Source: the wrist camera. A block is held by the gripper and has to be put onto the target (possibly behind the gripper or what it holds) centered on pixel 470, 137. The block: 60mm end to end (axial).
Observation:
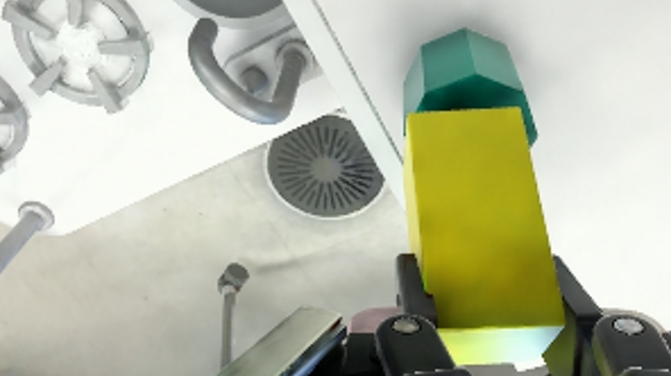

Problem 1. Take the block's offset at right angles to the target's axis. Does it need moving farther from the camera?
Yes.
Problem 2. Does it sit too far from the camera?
No.
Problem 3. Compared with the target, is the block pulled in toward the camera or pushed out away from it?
Pulled in
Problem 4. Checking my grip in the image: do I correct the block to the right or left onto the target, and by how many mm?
Right, 4.0 mm
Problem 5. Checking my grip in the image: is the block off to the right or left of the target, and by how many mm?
Left, 4.0 mm
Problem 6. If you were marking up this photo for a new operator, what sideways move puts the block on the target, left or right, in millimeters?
Right, 4.0 mm
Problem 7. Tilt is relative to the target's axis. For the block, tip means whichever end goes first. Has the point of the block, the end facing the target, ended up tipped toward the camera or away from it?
Toward the camera
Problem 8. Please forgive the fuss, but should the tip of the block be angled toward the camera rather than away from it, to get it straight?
No
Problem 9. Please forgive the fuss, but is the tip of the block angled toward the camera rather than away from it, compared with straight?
Yes
